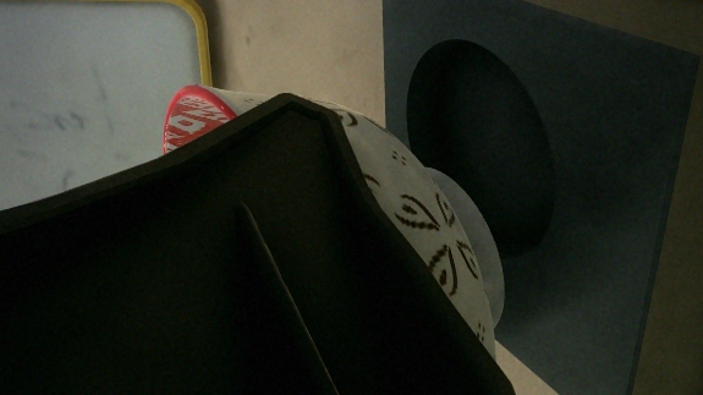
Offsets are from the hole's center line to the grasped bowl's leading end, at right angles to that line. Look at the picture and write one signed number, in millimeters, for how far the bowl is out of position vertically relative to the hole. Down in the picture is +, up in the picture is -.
+22.3 mm

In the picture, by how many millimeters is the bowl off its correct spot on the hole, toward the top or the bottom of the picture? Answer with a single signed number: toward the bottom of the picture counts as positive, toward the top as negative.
+22.3 mm

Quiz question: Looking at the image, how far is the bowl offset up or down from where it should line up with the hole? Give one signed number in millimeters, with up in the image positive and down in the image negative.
-22.3 mm

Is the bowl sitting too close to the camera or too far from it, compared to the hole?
Too far
